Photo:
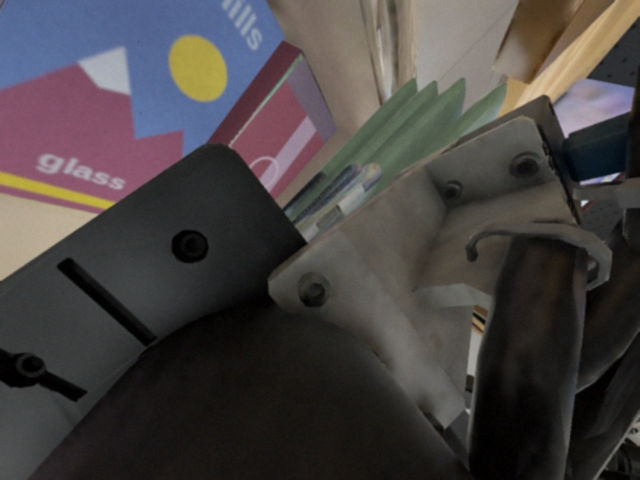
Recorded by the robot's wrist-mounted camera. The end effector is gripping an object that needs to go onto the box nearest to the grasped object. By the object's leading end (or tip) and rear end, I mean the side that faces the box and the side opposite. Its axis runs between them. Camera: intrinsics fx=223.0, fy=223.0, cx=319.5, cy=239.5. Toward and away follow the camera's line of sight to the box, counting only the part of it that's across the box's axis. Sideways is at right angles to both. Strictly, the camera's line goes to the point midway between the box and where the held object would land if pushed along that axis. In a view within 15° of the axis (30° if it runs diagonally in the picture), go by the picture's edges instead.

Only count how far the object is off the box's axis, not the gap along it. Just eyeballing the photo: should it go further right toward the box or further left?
It should go further left.
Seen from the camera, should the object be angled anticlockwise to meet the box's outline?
Yes
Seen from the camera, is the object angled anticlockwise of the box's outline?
No
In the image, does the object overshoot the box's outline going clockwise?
Yes.
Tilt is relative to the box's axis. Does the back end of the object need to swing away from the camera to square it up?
Yes
